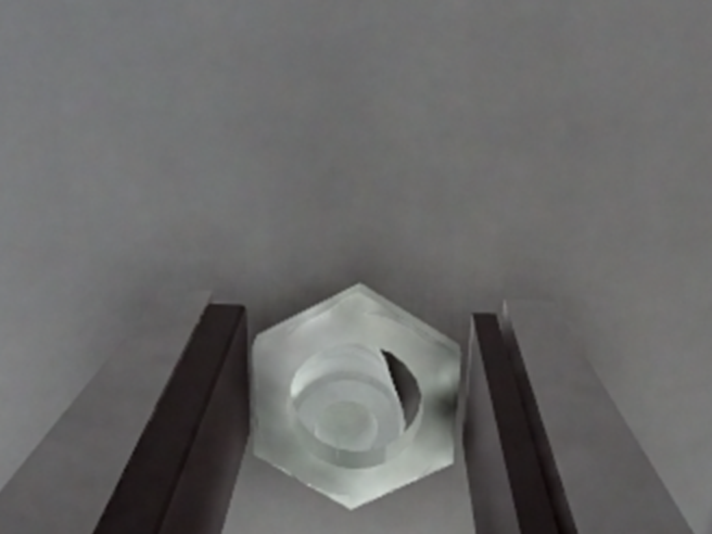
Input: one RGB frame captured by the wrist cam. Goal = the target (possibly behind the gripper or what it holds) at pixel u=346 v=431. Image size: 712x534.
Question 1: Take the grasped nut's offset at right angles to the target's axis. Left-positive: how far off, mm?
-1.5 mm
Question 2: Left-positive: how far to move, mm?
1.5 mm
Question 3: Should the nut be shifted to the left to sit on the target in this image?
Yes
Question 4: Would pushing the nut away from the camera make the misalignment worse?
No
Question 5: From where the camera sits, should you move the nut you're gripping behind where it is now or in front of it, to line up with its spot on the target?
Behind
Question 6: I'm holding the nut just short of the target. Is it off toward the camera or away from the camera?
It's off toward the camera.
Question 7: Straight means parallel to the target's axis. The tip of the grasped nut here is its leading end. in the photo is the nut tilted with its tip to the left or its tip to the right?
right
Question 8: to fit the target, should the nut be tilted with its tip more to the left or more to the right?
left
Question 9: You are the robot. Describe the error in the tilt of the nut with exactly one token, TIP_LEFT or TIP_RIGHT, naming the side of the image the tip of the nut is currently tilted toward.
TIP_RIGHT
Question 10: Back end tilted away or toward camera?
away
